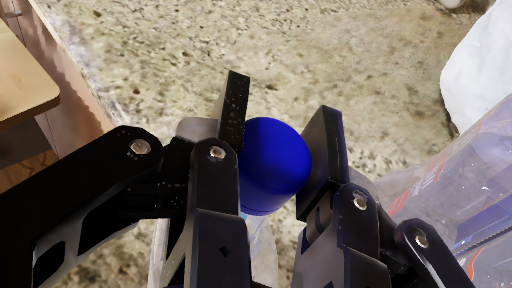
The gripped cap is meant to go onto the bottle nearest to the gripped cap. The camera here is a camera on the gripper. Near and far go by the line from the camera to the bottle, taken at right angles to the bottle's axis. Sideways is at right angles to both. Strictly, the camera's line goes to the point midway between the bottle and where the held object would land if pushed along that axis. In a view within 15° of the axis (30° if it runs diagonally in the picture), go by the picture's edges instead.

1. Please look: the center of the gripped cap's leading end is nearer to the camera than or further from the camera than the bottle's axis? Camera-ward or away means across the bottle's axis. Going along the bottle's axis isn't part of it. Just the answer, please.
further
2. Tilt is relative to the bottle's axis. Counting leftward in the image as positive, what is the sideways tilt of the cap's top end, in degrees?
-7°
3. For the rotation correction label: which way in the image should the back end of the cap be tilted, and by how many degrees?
Left, 7°
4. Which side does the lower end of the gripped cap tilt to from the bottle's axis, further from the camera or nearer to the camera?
nearer
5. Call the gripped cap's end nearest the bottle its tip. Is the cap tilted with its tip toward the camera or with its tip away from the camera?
It's tilted 4° with its tip toward the camera.
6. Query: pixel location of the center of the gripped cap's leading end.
(252, 178)
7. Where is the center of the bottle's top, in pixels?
(237, 213)
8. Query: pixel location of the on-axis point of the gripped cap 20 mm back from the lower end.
(275, 149)
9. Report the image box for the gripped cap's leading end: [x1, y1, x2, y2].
[213, 144, 288, 216]
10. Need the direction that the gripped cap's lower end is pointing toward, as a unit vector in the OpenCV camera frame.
[-0.38, 0.53, 0.76]
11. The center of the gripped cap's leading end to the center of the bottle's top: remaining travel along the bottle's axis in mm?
25.6 mm
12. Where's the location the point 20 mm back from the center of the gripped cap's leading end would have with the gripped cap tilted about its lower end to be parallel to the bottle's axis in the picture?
(267, 148)
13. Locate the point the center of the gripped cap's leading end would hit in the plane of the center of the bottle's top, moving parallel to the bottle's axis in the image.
(237, 207)
